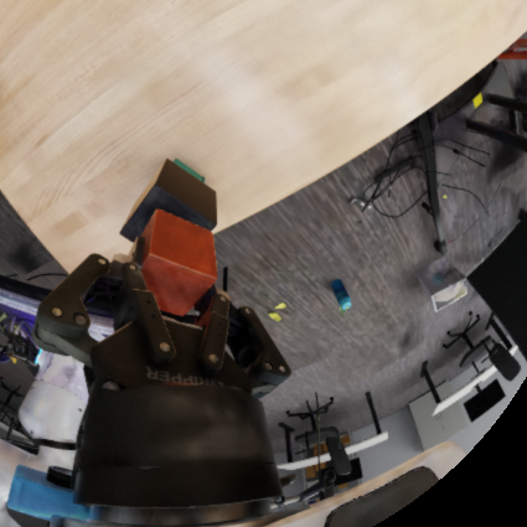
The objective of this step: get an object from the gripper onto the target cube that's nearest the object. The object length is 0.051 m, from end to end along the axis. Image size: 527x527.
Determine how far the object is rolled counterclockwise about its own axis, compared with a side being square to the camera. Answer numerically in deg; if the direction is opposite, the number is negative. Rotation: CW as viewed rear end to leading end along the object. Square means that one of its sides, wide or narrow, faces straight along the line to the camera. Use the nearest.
-23

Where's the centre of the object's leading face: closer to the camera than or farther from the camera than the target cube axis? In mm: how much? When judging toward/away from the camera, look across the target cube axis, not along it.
closer, 8 mm

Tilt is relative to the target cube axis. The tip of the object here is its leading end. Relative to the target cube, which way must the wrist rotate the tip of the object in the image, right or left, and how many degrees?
Right, 6 degrees

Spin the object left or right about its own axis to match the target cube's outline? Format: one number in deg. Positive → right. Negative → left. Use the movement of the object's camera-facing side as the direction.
8

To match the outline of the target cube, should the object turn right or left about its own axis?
right

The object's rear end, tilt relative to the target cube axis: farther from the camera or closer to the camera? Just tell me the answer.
farther

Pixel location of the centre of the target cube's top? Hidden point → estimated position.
[166, 230]

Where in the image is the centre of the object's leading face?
[171, 241]

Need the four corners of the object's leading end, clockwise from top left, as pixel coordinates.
[156, 207], [213, 231], [184, 270], [132, 250]

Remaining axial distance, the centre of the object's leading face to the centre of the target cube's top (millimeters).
25 mm

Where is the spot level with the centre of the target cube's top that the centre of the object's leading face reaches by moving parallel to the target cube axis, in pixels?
[175, 225]
